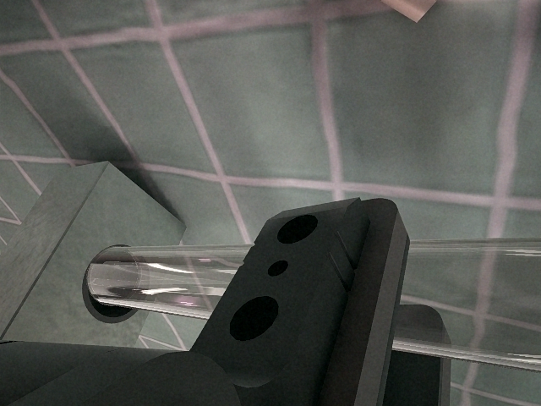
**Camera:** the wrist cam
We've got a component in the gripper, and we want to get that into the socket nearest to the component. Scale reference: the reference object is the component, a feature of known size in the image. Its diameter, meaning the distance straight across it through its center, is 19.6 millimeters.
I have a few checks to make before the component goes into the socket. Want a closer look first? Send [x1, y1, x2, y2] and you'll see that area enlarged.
[0, 86, 320, 406]
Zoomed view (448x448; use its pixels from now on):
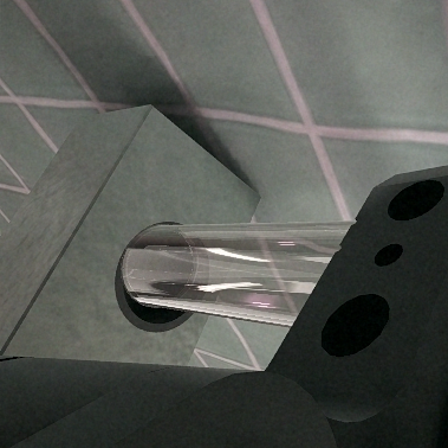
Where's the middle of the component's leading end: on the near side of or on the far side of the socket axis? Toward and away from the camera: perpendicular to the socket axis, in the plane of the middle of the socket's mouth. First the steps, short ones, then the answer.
Leading end at [160, 265], socket at [165, 276]
Gap along the axis ≈ 2.7 mm
Pushed straight in, it lands at [153, 264]
Its miss has a component of 14.5 px to the near side
Scale that way ≈ 3.53 px/mm
Offset = 14.5 / 3.53 = 4.1 mm
Answer: near side
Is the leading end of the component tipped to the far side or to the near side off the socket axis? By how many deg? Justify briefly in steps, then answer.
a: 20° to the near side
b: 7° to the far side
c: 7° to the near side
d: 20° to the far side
If it were straight, the component would be seen about 36° from end-on
It's seen about 29° from end-on
Its tail end leans 36 - 29 = 7° to the near side, so its leading end points to the far side
Answer: b
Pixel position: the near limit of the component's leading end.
[120, 261]
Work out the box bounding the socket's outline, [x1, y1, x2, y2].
[122, 229, 203, 323]
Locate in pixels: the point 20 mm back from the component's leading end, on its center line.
[207, 268]
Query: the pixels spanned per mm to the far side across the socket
3.5
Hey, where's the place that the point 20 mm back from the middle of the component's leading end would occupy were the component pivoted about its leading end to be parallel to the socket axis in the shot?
[216, 269]
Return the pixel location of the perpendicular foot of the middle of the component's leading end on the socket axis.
[172, 276]
